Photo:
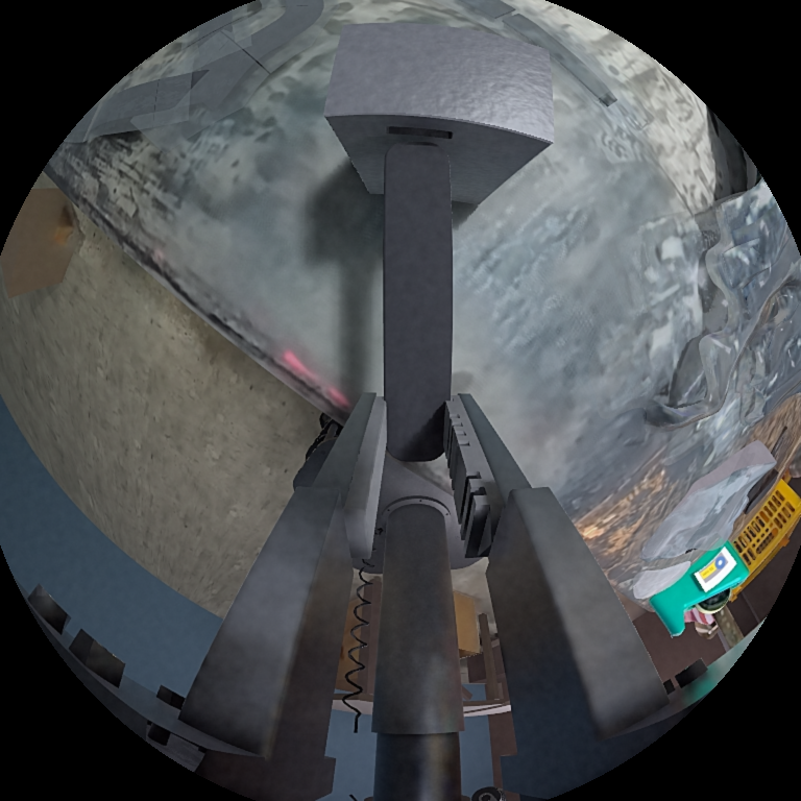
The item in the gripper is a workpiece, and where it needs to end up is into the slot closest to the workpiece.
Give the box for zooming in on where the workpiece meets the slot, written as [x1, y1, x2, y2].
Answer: [320, 110, 570, 360]
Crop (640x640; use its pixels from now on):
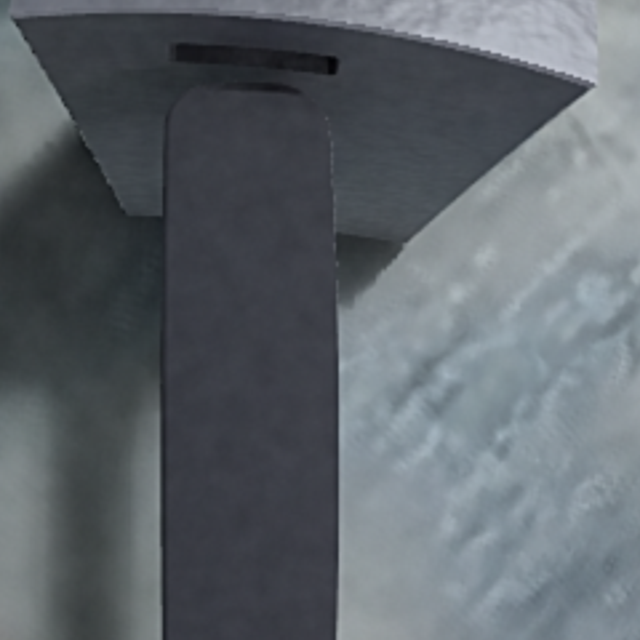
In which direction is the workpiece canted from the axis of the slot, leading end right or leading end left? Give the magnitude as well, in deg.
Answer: 5 degrees left
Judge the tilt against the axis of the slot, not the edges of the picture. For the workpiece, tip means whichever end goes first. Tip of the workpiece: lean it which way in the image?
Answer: Right
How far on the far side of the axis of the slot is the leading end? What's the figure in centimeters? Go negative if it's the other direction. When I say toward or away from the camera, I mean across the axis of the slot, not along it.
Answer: 0.19
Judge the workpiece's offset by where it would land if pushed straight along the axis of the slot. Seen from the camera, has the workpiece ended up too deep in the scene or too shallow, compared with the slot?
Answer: Too deep
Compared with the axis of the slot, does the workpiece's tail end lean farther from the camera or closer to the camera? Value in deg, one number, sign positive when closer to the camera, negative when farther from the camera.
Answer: 11
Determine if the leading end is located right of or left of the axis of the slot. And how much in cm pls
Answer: 0.03 cm left
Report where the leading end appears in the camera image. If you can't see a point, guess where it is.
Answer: x=246, y=89
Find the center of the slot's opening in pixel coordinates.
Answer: x=252, y=57
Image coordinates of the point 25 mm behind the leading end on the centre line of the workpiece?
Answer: x=248, y=286
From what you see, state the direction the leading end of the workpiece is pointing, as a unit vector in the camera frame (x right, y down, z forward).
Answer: [0.00, -0.97, -0.25]
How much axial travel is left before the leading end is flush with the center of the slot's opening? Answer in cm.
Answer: 0.34 cm
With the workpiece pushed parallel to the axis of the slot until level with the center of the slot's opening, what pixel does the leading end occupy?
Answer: x=249, y=64
